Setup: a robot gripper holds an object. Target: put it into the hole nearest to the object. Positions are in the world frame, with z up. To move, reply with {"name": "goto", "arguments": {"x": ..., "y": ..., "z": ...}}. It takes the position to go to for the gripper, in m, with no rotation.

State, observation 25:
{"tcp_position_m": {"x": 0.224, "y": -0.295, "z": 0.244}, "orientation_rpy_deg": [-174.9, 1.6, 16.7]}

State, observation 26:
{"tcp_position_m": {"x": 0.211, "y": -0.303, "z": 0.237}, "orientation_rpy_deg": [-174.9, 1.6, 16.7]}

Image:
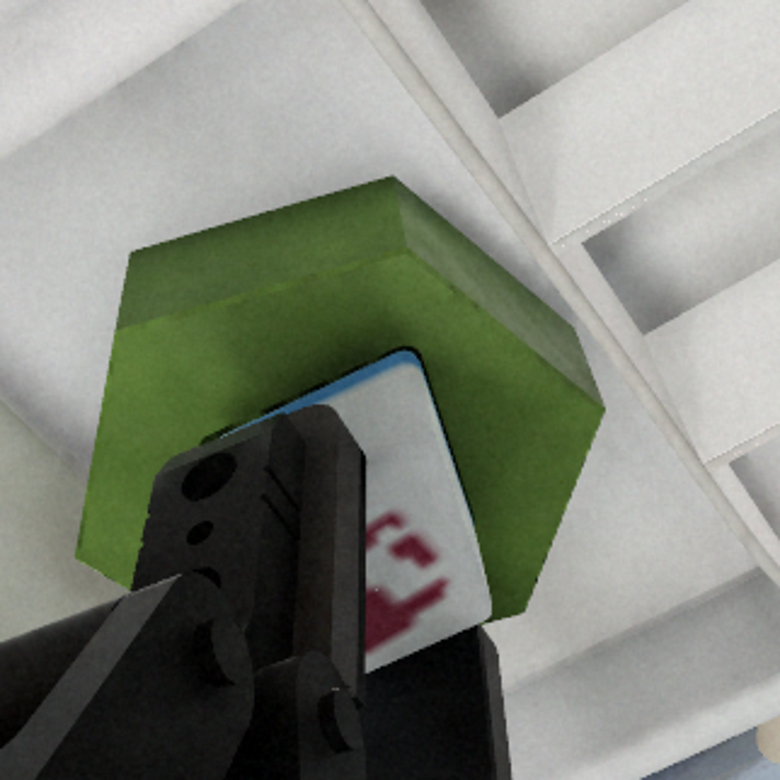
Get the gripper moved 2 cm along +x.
{"name": "goto", "arguments": {"x": 0.231, "y": -0.303, "z": 0.237}}
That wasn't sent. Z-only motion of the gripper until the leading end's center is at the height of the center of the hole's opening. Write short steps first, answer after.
Now at {"x": 0.211, "y": -0.303, "z": 0.237}
Move by {"x": 0.000, "y": 0.000, "z": -0.001}
x: 0.211 + 0.000 = 0.211
y: -0.303 + 0.000 = -0.303
z: 0.237 - 0.001 = 0.236
Answer: {"name": "goto", "arguments": {"x": 0.211, "y": -0.303, "z": 0.236}}
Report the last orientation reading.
[-174.9, 1.6, 16.7]
